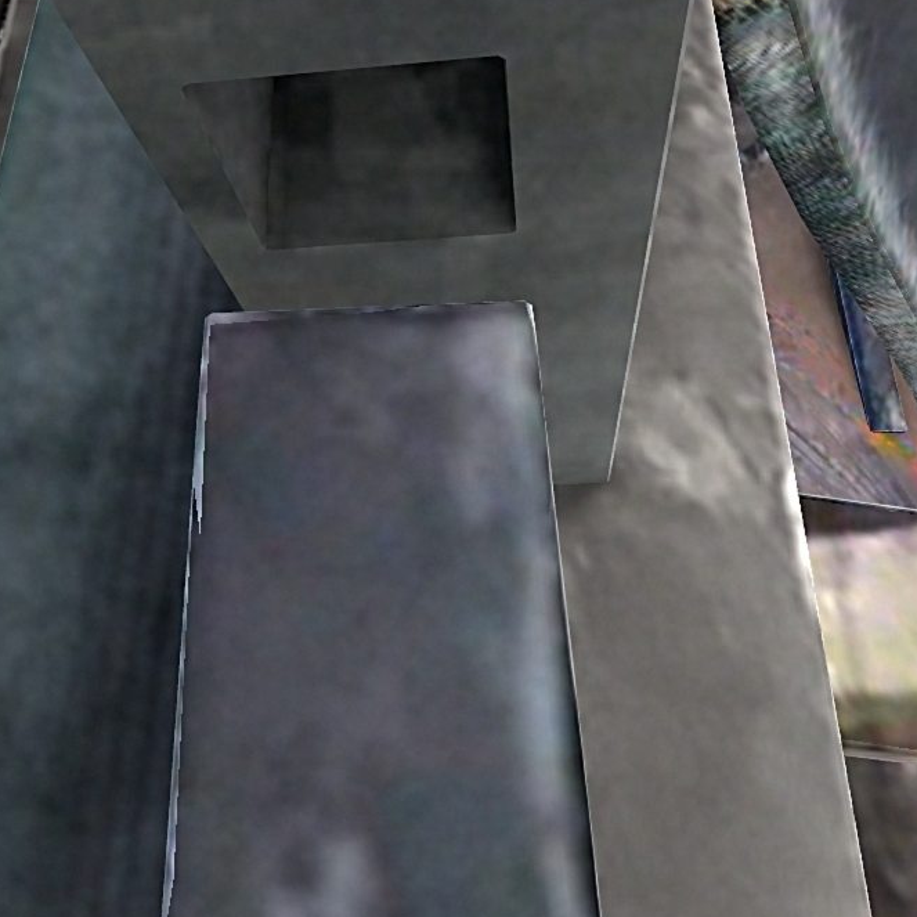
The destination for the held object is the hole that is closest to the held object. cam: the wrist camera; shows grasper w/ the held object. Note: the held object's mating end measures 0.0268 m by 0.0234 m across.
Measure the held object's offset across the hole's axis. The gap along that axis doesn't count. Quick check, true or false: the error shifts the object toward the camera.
True
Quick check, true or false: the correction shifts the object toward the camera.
False
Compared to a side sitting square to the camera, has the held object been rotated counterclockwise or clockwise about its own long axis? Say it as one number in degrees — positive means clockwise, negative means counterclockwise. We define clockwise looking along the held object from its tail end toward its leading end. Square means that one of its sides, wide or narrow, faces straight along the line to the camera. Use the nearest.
1.2
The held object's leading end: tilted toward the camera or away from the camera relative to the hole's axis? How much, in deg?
Toward, 3.7°
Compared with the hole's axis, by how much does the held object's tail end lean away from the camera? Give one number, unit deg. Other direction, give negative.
3.7
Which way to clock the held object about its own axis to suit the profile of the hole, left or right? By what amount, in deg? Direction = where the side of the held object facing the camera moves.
Left, 9.5°
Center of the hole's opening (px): (367,167)
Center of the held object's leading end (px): (366,361)
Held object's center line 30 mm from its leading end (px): (373,802)
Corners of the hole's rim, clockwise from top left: (179,84), (505,54), (516,232), (265,250)
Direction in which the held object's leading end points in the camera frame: [-0.02, -0.92, 0.40]
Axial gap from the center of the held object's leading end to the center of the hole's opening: 17.7 mm
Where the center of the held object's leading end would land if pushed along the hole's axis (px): (366,162)
